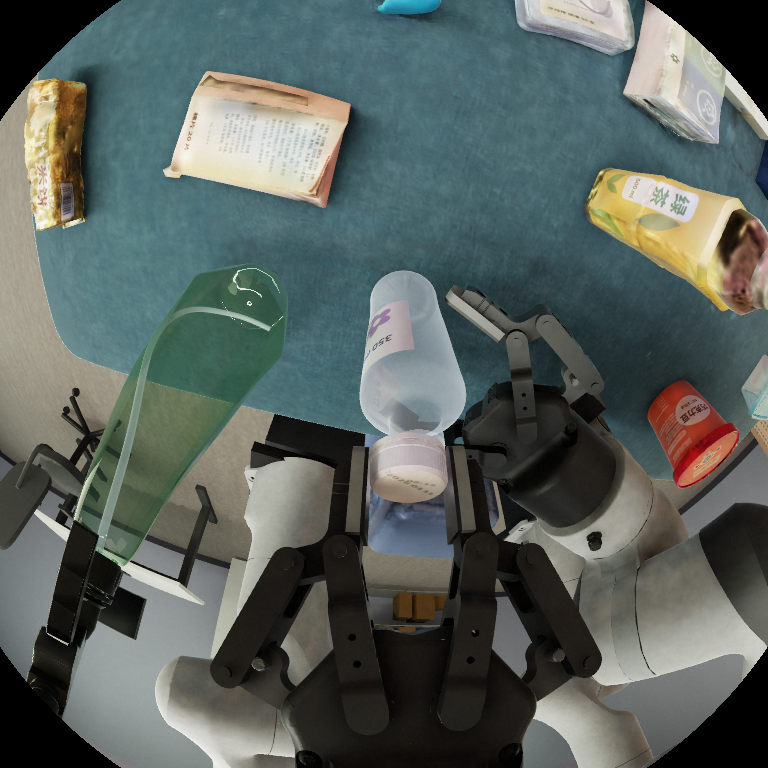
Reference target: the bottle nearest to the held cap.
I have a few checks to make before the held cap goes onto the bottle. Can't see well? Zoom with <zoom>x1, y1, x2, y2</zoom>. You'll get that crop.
<zoom>350, 400, 470, 520</zoom>
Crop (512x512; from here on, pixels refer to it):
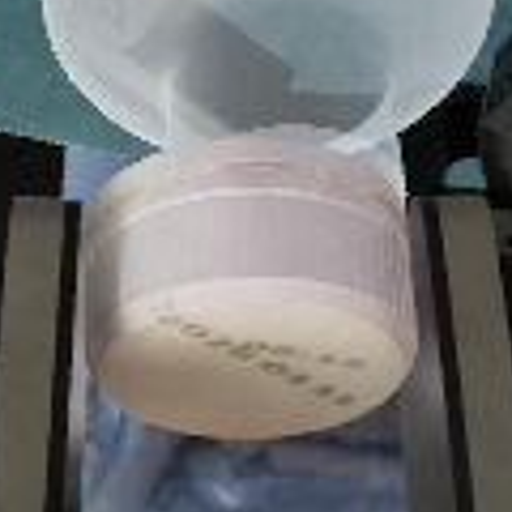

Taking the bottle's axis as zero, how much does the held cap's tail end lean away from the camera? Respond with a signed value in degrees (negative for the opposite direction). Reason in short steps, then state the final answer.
If it were straight, the held cap would be seen about 52° from end-on
It's seen about 57° from end-on
Its tail end leans 57 - 52 = 5° away from the camera, so its leading end points towards the camera
So: 5

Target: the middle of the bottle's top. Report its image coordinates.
x=286, y=204

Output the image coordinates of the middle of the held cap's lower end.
x=245, y=230

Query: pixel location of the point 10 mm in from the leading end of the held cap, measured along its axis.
x=248, y=314

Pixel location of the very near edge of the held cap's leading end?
x=239, y=135

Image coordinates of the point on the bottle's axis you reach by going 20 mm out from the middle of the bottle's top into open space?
x=295, y=367

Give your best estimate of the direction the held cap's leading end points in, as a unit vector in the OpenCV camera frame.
[0.02, -0.71, 0.71]

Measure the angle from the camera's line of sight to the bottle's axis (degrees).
52

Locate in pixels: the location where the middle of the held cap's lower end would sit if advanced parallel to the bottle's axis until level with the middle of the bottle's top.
x=245, y=205
